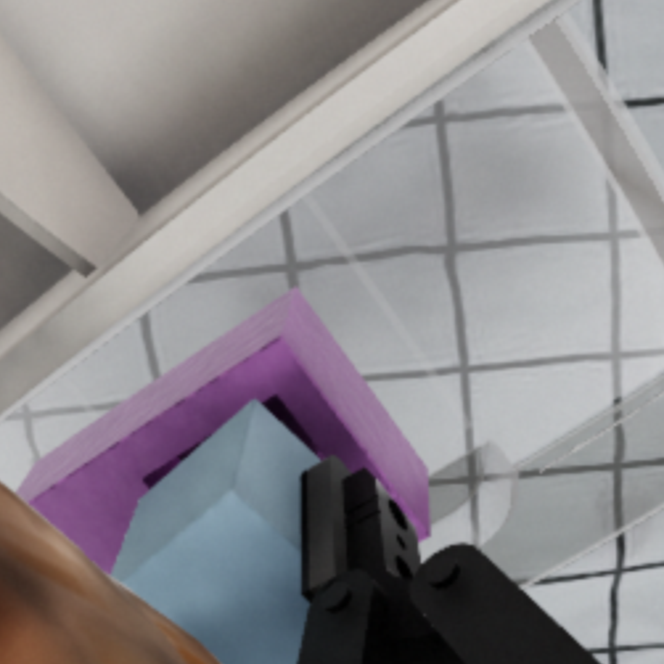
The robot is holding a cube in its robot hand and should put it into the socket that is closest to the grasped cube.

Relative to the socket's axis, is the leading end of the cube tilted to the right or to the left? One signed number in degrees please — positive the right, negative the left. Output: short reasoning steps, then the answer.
Leading end at [255, 504]
30 mm back along its center line: [238, 591]
If it were straight, that would be at [235, 587]
The difference has a component of 4.2 px to the right
At about 5.51 px/mm, that's 4.2 / 5.51 = 0.8 mm
Its back end leans asin(0.8 / 30) = 2° that way, so its leading end points to the left
Answer: -2
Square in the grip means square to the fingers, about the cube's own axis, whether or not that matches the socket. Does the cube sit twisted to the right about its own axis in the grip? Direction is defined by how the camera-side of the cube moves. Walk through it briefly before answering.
Across its leading end, its midline runs from [194, 449] to [314, 557]
Square in the fingers, that would run from [204, 442] to [304, 563]
So it's rolled about 9° to the left
Answer: no
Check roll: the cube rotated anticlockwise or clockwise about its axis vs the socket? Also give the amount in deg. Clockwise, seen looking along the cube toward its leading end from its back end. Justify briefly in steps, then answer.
Across its leading end, its midline runs from [194, 449] to [314, 557]
Matched to the socket, that would run from [203, 442] to [305, 563]
So it's rolled about 9° anticlockwise
Answer: anticlockwise, 9°
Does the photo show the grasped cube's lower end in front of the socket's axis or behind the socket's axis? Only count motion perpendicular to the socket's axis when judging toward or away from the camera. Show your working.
Leading end at [255, 504], socket at [257, 501]
Gap along the axis ≈ 8.3 mm
Pushed straight in, it lands at [260, 485]
Its miss has a component of 16.4 px toward the viewer
Scale that way ≈ 4.02 px/mm
Offset = 16.4 / 4.02 = 4.1 mm
Answer: in front
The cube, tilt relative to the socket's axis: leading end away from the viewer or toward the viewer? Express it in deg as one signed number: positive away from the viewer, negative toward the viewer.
-1
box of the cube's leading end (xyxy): [138, 396, 376, 600]
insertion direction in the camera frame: [0.07, -0.47, 0.88]
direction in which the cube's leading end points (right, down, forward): [0.05, -0.50, 0.87]
